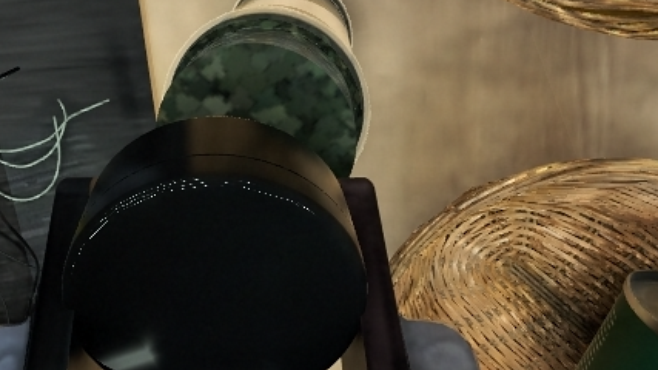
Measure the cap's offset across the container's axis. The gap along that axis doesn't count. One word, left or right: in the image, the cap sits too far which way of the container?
left

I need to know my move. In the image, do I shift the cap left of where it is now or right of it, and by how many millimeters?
Right of it, 0.9 mm

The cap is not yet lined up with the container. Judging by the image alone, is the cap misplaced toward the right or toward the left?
Toward the left

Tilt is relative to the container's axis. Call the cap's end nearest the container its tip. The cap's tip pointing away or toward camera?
toward

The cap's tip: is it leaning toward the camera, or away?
toward

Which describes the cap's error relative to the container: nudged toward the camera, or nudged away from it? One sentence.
It's nudged away from the camera.

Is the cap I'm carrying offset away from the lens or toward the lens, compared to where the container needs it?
It's offset away from the lens.

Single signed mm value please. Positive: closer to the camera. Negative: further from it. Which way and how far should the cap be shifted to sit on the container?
14.4

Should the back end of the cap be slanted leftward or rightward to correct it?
It should be slanted leftward.

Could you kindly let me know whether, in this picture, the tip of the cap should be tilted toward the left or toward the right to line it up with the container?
The tip should be tilted toward the right.

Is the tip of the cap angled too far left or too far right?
Too far left
